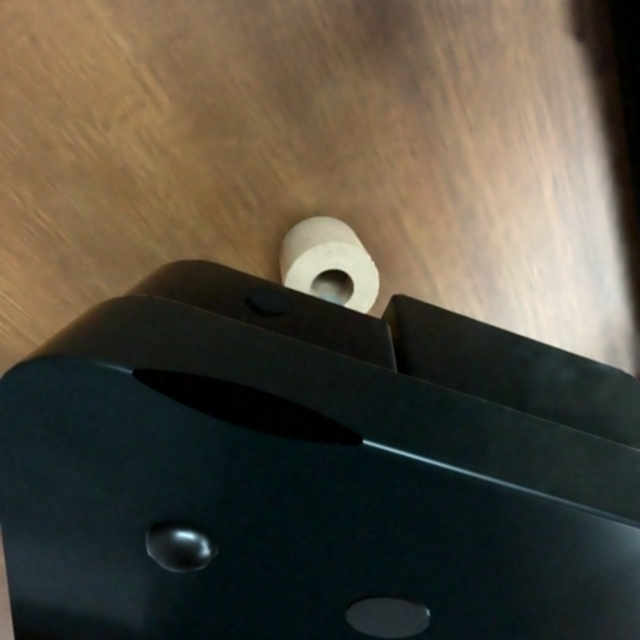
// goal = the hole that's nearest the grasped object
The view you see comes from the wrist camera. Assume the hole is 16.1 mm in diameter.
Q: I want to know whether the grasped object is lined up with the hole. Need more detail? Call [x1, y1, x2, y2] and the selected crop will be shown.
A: [230, 230, 380, 380]
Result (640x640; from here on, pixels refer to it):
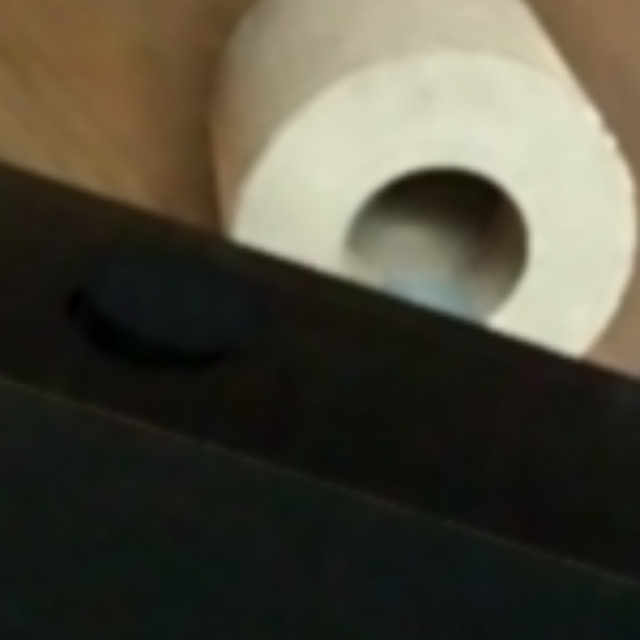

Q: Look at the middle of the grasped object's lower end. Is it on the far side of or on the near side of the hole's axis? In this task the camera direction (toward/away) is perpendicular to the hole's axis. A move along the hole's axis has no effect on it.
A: Far side

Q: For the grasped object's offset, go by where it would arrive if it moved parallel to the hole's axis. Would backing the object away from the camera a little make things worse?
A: Yes

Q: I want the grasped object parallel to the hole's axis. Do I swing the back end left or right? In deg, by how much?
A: 5 deg left

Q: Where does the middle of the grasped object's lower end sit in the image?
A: (408, 335)

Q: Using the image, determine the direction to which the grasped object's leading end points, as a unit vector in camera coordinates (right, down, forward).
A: [-0.23, -0.53, 0.81]

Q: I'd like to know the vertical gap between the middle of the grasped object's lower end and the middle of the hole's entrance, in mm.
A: 1

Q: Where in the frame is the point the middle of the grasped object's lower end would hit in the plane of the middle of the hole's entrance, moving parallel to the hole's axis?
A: (406, 330)
